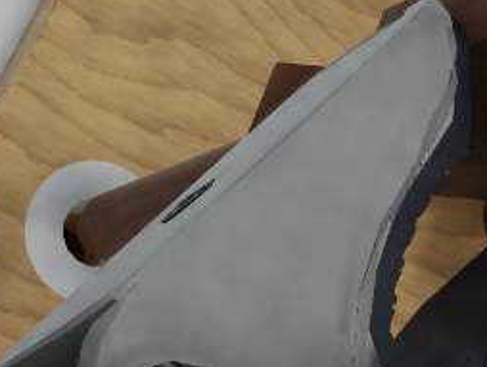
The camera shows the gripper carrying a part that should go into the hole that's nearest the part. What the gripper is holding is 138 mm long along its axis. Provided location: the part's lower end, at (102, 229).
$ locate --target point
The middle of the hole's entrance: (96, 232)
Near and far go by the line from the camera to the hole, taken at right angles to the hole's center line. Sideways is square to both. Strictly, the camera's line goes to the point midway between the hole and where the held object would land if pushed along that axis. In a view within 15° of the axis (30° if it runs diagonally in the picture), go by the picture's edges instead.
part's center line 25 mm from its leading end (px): (166, 207)
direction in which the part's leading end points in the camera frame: [-0.52, 0.27, 0.81]
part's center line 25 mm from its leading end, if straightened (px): (158, 197)

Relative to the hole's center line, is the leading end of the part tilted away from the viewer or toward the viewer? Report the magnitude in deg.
toward, 1 deg

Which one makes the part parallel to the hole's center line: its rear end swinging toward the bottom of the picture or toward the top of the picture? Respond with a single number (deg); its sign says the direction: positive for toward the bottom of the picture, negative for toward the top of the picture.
-5

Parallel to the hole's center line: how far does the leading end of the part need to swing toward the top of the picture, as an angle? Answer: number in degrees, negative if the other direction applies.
-5
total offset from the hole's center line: 0 mm
